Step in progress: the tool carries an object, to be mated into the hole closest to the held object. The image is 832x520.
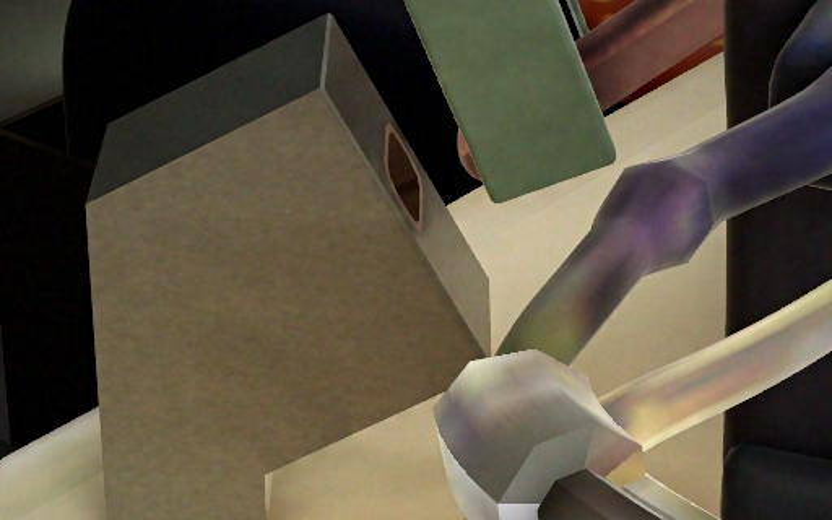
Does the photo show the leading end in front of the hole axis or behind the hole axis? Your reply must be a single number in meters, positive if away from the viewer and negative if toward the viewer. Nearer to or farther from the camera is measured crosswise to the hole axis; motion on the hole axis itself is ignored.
0.0008

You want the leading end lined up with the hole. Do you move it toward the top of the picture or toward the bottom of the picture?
Up

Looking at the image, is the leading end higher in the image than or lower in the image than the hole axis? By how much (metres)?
0.0019 m lower

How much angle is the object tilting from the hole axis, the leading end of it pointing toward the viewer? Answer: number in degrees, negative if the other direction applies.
-2

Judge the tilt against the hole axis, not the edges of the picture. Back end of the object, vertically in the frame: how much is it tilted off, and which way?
8°, up

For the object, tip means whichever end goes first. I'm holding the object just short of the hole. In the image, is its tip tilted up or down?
Down
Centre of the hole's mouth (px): (403, 176)
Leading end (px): (465, 159)
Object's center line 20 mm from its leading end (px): (557, 96)
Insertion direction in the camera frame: [-0.88, 0.42, 0.23]
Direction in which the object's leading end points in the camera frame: [-0.81, 0.54, 0.26]
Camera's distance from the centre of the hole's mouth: 47.6 cm
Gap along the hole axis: 0.0112 m
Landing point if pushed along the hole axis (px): (409, 185)
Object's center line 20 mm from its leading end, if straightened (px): (565, 110)
